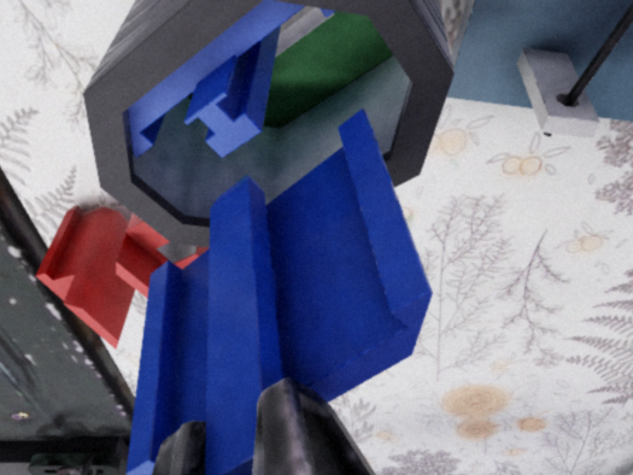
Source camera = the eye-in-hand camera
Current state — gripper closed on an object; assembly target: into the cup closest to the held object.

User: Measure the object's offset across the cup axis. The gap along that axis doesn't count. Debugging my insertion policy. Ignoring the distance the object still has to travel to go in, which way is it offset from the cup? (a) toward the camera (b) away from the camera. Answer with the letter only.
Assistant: b

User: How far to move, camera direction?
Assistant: 11 mm toward the camera.

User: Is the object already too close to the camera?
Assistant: No

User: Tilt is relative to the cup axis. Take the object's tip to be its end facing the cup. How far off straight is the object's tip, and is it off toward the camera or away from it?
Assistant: 6°, away from the camera

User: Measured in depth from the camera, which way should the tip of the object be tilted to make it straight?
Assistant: Toward the camera

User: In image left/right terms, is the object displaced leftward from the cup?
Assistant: No

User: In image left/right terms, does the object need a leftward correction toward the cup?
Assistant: Yes

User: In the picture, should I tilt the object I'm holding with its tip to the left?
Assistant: No
